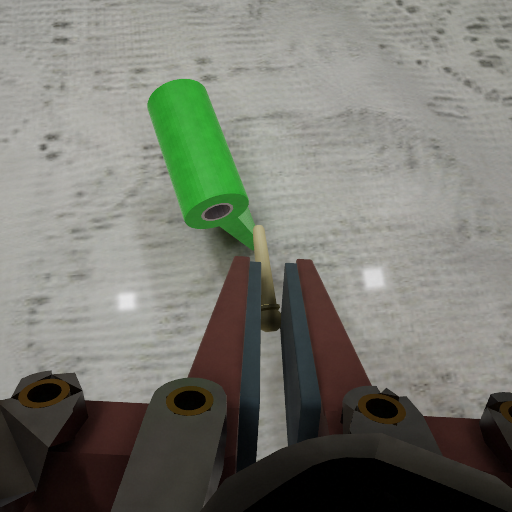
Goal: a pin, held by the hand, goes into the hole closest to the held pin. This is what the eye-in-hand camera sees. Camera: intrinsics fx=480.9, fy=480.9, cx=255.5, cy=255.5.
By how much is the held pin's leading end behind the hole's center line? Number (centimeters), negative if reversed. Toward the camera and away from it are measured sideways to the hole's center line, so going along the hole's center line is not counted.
-0.34
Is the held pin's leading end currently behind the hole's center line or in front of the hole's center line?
In front
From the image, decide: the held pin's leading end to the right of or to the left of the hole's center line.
Right
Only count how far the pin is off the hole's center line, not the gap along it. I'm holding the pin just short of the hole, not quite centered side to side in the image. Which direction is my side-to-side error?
Rightward.
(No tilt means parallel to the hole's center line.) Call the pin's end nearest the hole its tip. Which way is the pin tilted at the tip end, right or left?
Right
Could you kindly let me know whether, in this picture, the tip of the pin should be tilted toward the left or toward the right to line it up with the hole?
The tip should be tilted toward the left.
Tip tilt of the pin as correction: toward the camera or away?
As correction, the tip should be tilted 6° away from the camera.
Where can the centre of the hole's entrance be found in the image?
(217, 212)
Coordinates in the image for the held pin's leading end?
(258, 226)
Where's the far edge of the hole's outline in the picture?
(219, 217)
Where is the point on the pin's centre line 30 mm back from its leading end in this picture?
(271, 331)
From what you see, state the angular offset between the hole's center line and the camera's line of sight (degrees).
64 degrees
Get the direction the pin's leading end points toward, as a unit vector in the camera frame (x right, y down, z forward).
[-0.12, -0.97, 0.23]
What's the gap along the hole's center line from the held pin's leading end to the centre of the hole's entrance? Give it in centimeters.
1.04 cm
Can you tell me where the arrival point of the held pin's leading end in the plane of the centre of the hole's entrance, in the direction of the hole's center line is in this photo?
(246, 195)
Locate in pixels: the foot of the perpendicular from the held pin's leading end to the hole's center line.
(228, 242)
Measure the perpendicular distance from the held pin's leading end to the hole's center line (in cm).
1.03 cm
